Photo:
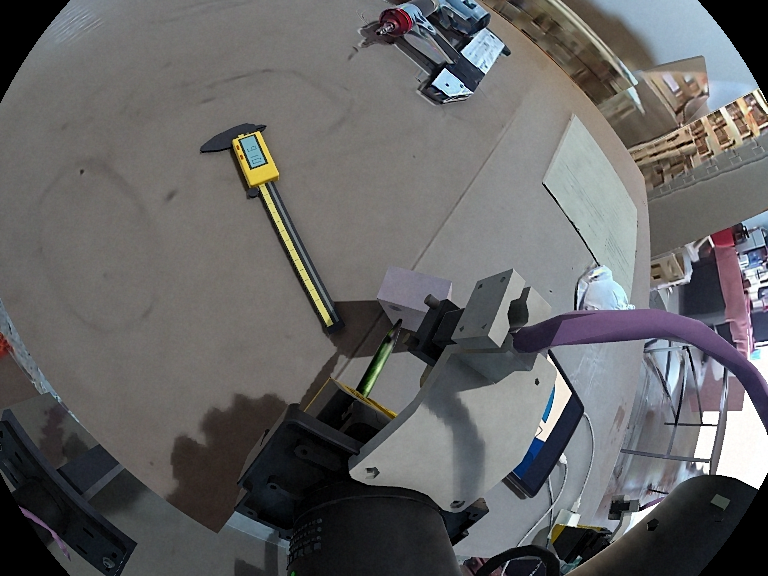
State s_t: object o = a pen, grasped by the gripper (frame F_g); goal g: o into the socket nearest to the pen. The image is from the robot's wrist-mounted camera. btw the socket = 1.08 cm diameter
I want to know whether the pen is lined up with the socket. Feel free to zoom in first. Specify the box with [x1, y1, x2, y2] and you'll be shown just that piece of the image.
[360, 260, 460, 360]
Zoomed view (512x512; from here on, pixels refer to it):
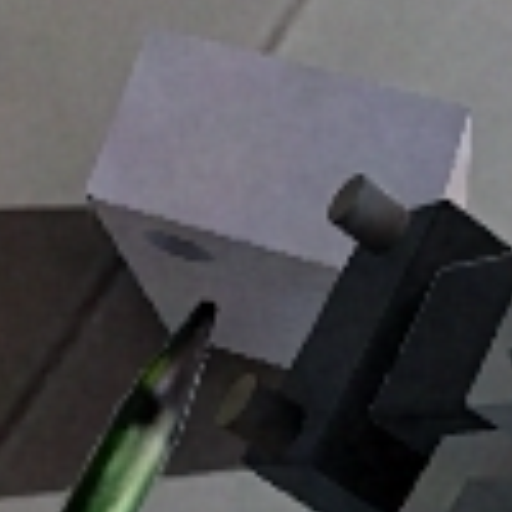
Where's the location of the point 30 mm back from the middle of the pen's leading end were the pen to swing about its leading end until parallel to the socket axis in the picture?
x=139, y=496
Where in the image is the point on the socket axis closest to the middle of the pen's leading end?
x=163, y=286
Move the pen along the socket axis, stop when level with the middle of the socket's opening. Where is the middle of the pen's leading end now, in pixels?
x=226, y=258
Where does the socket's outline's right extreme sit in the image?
x=213, y=259
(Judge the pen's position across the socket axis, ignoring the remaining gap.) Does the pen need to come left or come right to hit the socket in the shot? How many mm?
Left, 7.3 mm
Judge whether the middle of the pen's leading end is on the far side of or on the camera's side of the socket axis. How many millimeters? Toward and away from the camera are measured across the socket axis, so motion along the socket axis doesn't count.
Hard to tell from this view: probably between 9.0 mm to the camera's side and 4.0 mm to the far side. A closer look or another angle would help.
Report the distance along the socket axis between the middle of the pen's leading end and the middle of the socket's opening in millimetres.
6.4 mm
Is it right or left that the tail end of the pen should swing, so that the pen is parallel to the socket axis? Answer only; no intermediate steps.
Right
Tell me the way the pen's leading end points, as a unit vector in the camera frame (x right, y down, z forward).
[0.45, -0.78, 0.44]
